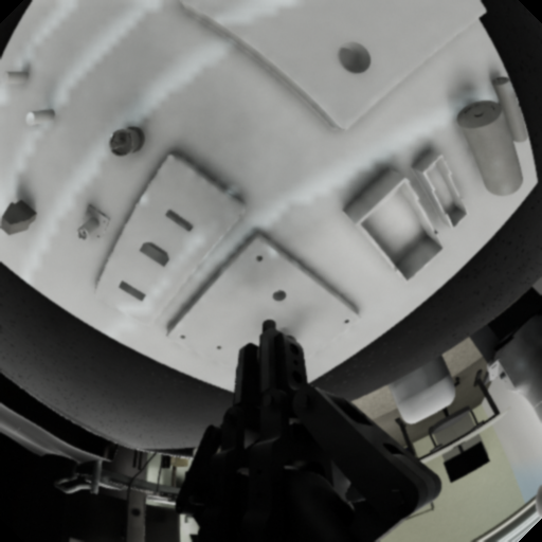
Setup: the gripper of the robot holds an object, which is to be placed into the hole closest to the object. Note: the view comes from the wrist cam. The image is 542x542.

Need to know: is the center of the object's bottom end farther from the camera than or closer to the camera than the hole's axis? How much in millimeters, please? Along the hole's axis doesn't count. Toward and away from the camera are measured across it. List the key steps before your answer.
Leading end at (269,323), hole at (279,295)
Gap along the axis ≈ 19.0 mm
Pushed straight in, it lands at (266,303)
Its miss has a component of 5.3 px farther from the camera
Scale that way ≈ 1.12 px/mm
Offset = 5.3 / 1.12 = 4.7 mm
Answer: farther, 4.7 mm

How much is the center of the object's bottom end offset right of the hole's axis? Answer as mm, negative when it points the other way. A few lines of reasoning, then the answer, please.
Leading end at (269,323), hole at (279,295)
Gap along the axis ≈ 19.0 mm
Pushed straight in, it lands at (266,303)
Its miss has a component of 13.8 px left
Scale that way ≈ 1.5 px/mm
Offset = 13.8 / 1.5 = 9.2 mm
Answer: -9.2

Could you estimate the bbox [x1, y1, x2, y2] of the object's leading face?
[262, 319, 275, 327]

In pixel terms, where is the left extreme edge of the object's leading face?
(262,324)

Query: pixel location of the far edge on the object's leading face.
(270,327)

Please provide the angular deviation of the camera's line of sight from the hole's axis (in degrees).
41 deg

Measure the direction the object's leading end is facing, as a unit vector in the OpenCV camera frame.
[0.00, -0.58, 0.81]
